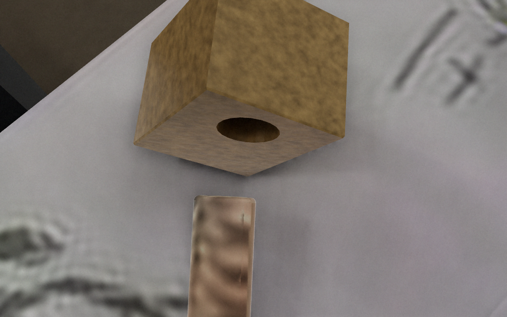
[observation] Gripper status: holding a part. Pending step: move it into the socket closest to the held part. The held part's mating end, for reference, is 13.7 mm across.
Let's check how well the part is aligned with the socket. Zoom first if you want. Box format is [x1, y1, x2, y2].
[30, 0, 340, 310]
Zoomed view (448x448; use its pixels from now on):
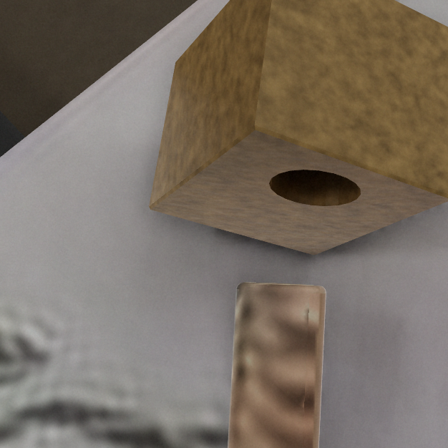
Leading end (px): (281, 284)
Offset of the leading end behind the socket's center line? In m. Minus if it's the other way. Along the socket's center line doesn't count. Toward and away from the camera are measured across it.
-0.0029
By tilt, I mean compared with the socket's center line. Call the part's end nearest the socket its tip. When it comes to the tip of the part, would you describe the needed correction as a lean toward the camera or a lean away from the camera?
Away
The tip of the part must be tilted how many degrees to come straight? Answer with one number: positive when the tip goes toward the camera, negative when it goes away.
-16.1°
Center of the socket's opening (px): (315, 188)
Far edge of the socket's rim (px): (312, 205)
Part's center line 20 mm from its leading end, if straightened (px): (266, 417)
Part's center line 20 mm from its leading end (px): (274, 416)
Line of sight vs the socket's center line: 67.5°
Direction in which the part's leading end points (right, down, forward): [0.05, -1.00, 0.06]
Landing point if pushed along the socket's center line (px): (293, 179)
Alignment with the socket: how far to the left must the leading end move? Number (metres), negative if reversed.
-0.0036
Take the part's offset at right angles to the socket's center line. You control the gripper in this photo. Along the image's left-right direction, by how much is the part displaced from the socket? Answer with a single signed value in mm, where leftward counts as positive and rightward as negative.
+3.6 mm
